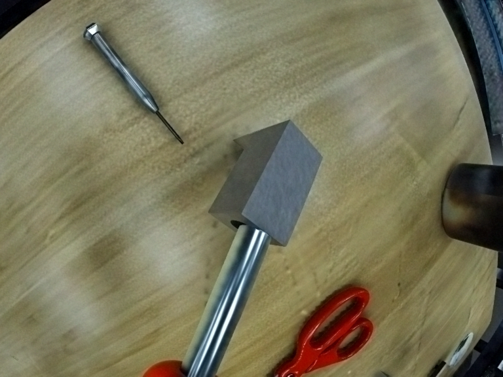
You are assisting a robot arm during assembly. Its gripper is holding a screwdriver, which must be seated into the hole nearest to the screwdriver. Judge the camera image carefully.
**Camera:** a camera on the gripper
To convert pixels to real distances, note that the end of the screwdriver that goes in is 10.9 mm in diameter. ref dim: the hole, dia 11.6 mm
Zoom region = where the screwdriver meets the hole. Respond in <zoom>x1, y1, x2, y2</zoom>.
<zoom>170, 180, 320, 330</zoom>
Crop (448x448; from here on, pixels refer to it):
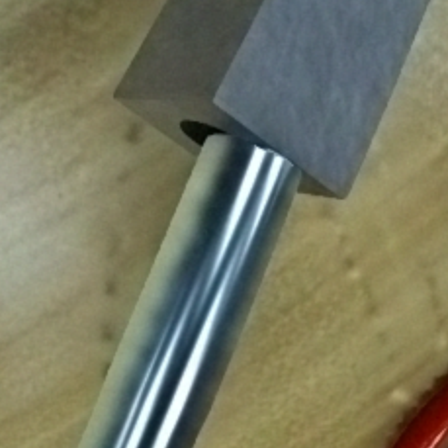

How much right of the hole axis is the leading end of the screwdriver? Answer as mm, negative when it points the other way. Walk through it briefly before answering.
Leading end at (255, 154), hole at (225, 146)
Gap along the axis ≈ 0.9 mm
Pushed straight in, it lands at (258, 147)
Its miss has a component of 30.5 px right
Scale that way ≈ 9.18 px/mm
Offset = 30.5 / 9.18 = 3.3 mm
Answer: +3.3

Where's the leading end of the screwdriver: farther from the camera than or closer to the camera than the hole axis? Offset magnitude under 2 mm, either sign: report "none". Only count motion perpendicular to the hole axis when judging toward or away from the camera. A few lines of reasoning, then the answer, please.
Leading end at (255, 154), hole at (225, 146)
Gap along the axis ≈ 0.9 mm
Pushed straight in, it lands at (258, 147)
Its miss has a component of 14.3 px closer to the camera
Scale that way ≈ 2.32 px/mm
Offset = 14.3 / 2.32 = 6.2 mm
Answer: Closer

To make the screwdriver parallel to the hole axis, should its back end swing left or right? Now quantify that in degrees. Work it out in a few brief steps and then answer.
Leading end at (255, 154)
20 mm back along its center line: (182, 332)
If it were straight, that would be at (169, 326)
The difference has a component of 14.3 px right
At about 10.05 px/mm, that's 14.3 / 10.05 = 1.4 mm
Its back end leans asin(1.4 / 20) = 4° that way, so its leading end points left
Answer: Left, 4°

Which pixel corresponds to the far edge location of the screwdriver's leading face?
(249, 164)

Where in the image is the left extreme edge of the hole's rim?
(179, 123)

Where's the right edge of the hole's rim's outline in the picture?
(271, 169)

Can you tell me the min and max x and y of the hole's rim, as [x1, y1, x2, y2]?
[179, 120, 271, 170]

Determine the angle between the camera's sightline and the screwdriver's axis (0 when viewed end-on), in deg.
76°
